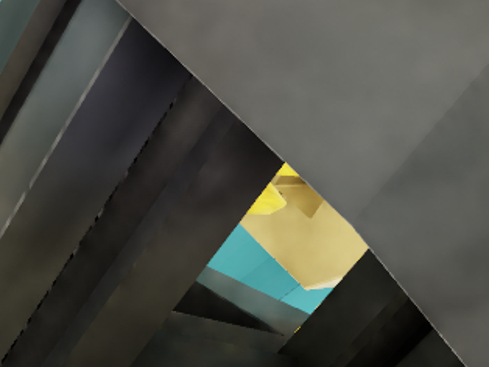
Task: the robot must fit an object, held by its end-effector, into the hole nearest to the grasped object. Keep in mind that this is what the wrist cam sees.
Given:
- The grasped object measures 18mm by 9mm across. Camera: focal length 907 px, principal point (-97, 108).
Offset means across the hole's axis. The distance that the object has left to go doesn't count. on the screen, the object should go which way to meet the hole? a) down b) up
b

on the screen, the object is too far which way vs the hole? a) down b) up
a

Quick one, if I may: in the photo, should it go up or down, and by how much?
Up, 1.4 mm

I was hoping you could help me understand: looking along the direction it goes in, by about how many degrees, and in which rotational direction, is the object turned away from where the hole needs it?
10° clockwise

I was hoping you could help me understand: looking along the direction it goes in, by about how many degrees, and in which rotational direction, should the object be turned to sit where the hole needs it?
10° counterclockwise

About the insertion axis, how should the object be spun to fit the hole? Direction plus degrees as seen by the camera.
CCW 10°

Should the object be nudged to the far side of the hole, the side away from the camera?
Yes

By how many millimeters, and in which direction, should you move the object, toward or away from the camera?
8.5 mm away from the camera

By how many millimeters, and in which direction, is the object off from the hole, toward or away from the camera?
8.5 mm toward the camera

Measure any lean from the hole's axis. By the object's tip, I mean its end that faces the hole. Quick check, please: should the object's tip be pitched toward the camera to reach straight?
Yes

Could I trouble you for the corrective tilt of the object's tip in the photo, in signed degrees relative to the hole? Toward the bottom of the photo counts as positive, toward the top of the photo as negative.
-3°

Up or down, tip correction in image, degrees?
Up 3°

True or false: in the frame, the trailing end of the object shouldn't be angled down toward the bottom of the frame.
False
